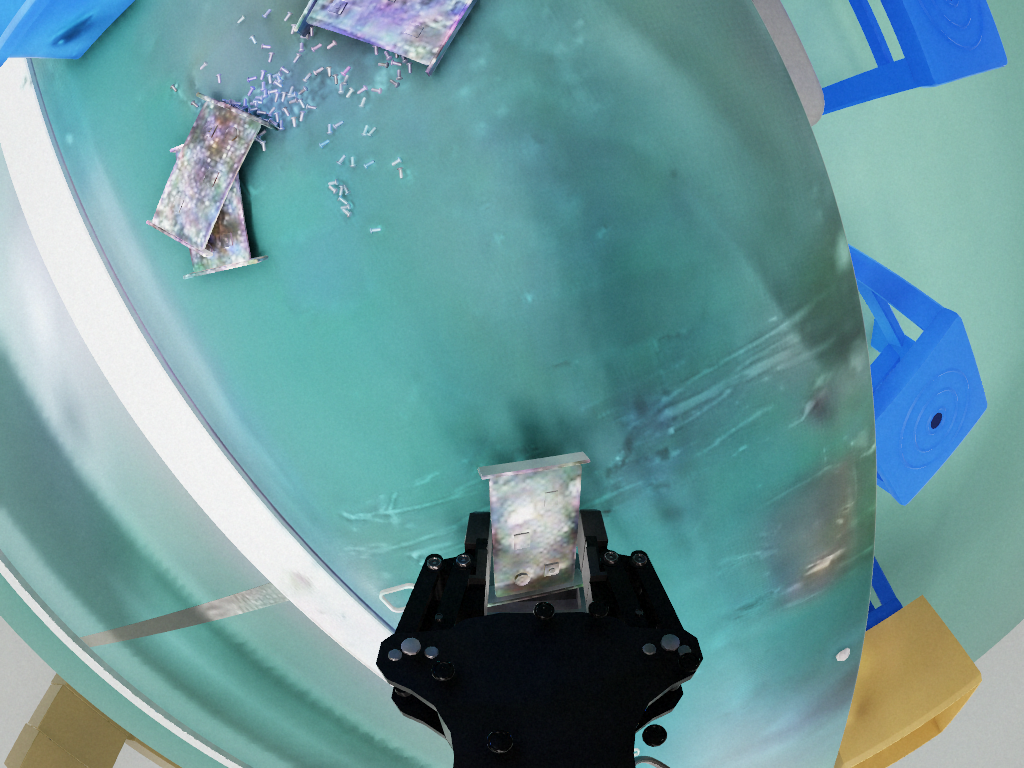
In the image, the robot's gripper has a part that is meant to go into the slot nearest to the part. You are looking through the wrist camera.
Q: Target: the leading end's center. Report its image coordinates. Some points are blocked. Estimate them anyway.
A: (533, 589)
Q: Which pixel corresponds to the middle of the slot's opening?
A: (525, 599)
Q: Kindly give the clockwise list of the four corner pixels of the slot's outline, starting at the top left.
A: (472, 588), (578, 584), (581, 608), (470, 612)
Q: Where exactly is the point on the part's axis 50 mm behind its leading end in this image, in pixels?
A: (534, 494)
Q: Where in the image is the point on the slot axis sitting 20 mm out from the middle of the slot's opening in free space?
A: (524, 569)
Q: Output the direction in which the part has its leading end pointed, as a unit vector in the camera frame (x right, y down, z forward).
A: [0.02, 0.94, 0.34]
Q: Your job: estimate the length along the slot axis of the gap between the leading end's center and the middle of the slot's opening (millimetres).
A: 9 mm
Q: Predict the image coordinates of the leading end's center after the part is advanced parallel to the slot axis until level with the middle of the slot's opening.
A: (534, 602)
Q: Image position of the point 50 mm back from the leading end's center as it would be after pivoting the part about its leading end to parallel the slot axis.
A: (531, 499)
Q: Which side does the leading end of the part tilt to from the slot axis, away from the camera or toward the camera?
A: Toward
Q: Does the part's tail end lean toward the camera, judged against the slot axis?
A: No
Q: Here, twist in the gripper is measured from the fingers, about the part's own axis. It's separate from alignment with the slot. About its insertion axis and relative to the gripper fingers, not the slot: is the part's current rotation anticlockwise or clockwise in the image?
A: anticlockwise
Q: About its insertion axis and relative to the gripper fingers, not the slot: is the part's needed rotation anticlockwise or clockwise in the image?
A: clockwise
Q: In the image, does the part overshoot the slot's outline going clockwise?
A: No.
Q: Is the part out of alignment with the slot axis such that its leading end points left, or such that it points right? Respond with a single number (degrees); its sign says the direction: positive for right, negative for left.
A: -1
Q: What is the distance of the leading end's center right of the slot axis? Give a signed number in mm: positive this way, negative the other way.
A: 4
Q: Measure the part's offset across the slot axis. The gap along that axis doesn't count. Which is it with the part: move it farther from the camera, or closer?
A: Move it farther from the camera, 2 mm.
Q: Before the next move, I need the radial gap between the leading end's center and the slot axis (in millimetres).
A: 4 mm
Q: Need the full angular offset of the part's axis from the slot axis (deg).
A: 4°
